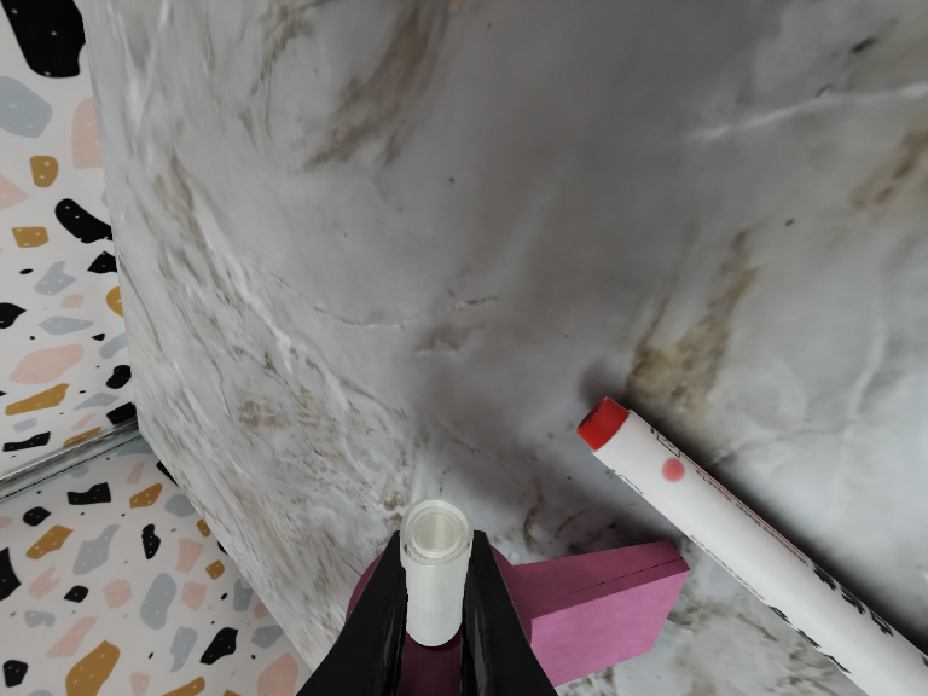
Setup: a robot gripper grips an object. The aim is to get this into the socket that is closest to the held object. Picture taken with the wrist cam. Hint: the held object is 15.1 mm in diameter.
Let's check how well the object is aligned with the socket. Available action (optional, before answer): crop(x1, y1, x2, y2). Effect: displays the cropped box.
crop(270, 420, 520, 670)
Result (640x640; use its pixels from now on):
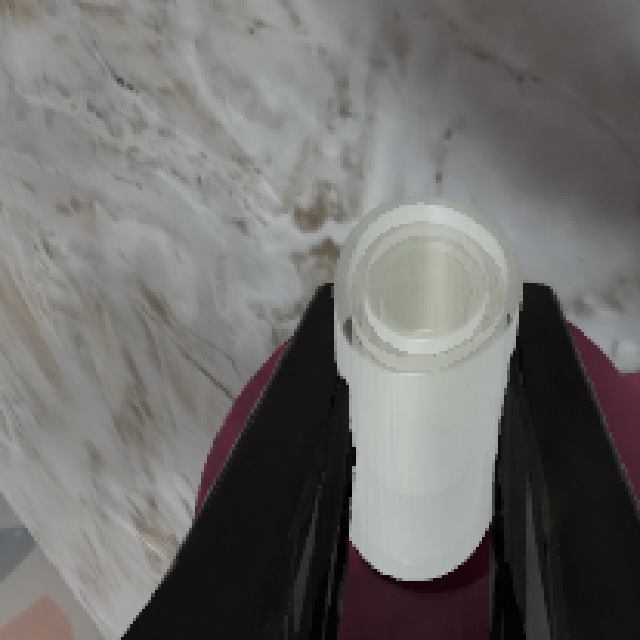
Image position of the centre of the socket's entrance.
[435, 485]
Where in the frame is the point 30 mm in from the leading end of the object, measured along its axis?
[425, 320]
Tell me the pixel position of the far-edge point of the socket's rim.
[434, 393]
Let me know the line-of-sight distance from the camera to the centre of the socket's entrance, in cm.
12.0 cm
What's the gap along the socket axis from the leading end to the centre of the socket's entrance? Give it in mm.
2.3 mm
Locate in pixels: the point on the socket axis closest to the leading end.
[435, 471]
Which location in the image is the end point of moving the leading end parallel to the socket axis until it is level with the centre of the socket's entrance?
[418, 502]
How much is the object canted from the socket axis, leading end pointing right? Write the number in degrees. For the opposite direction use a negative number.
-1.3
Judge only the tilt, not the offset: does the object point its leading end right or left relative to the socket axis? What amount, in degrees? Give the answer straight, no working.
Left, 1.3°
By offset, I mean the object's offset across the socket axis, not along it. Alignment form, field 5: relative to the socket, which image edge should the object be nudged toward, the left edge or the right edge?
Right edge
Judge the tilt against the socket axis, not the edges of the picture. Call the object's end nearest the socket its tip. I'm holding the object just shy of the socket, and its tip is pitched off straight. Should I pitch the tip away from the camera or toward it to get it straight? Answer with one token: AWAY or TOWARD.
TOWARD
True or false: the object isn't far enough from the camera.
True
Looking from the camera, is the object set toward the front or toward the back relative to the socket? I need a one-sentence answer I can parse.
It is set toward the front.
